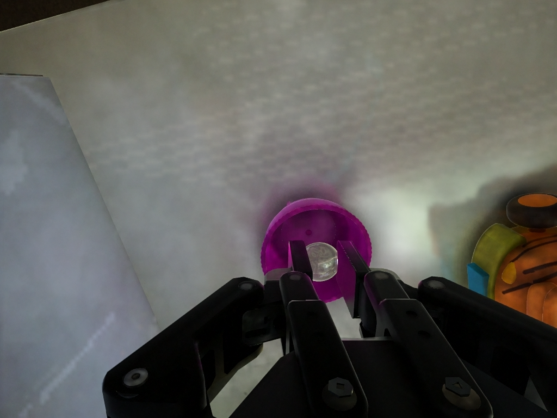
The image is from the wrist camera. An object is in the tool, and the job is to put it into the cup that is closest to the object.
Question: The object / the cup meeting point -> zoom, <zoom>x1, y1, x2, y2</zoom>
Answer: <zoom>200, 190, 400, 390</zoom>
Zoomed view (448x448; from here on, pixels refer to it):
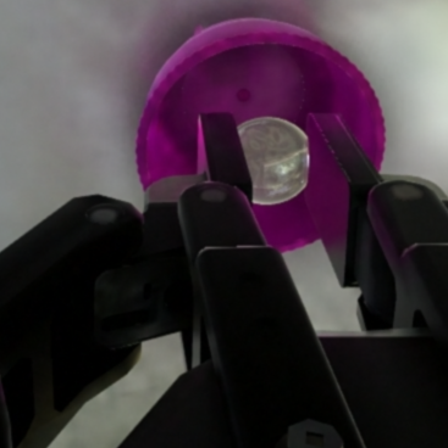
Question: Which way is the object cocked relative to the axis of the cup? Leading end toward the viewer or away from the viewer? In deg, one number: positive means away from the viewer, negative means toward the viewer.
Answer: 4
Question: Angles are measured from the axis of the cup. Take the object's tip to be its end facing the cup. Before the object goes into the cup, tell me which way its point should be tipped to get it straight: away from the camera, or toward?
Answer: Toward
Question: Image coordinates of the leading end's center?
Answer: (265,156)
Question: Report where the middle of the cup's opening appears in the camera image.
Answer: (261,152)
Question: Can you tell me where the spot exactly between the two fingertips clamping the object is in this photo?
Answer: (266,154)
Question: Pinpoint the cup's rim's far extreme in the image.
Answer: (292,244)
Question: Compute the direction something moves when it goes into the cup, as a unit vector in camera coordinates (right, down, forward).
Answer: [-0.05, -0.34, 0.94]
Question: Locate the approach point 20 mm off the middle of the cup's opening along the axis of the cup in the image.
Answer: (276,197)
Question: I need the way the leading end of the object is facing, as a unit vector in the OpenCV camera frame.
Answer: [-0.04, -0.28, 0.96]
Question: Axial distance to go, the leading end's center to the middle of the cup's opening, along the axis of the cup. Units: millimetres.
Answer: 3.0 mm
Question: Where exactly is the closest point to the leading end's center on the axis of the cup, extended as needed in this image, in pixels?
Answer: (263,158)
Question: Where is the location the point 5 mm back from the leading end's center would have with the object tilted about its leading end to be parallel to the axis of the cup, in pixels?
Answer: (268,167)
